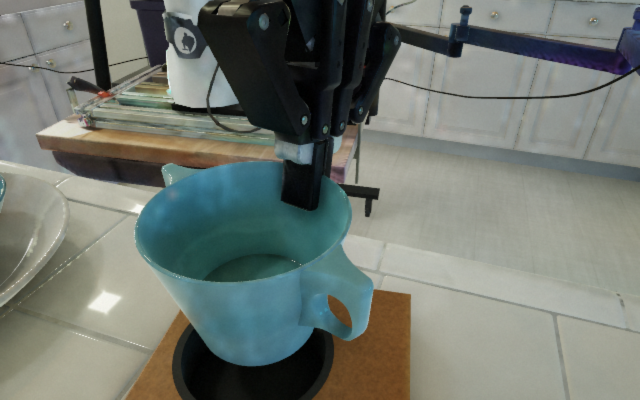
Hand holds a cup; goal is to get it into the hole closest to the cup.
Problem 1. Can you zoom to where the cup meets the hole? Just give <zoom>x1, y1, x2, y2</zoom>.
<zoom>130, 120, 410, 400</zoom>
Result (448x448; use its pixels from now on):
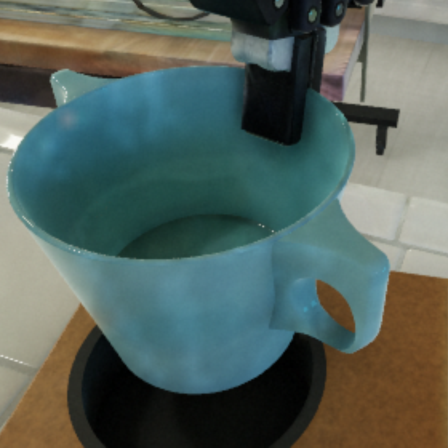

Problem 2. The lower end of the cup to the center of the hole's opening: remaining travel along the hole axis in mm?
1.2 mm

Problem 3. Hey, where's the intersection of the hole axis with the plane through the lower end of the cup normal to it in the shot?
(199, 362)

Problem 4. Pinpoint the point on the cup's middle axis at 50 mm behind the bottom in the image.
(193, 205)

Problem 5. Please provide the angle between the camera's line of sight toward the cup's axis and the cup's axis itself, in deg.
42.0°

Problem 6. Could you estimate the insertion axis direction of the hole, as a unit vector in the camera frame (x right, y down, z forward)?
[-0.01, 0.84, 0.54]

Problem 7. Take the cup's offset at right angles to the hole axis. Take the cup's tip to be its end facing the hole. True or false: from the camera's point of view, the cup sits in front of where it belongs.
False

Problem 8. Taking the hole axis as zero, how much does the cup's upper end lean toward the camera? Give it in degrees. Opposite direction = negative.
-0.2

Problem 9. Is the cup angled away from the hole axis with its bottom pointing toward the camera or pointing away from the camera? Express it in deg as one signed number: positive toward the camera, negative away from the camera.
0.2

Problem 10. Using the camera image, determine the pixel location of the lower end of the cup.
(207, 319)

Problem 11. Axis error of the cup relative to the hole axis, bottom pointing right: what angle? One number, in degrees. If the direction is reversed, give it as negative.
0.9

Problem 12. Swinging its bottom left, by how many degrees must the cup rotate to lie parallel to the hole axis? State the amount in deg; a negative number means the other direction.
0.9

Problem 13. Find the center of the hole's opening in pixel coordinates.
(199, 364)

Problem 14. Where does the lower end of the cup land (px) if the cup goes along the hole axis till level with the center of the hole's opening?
(207, 321)

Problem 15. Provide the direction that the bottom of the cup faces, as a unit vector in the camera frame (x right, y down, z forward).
[0.01, 0.84, 0.54]

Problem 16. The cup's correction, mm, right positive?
-4.2 mm
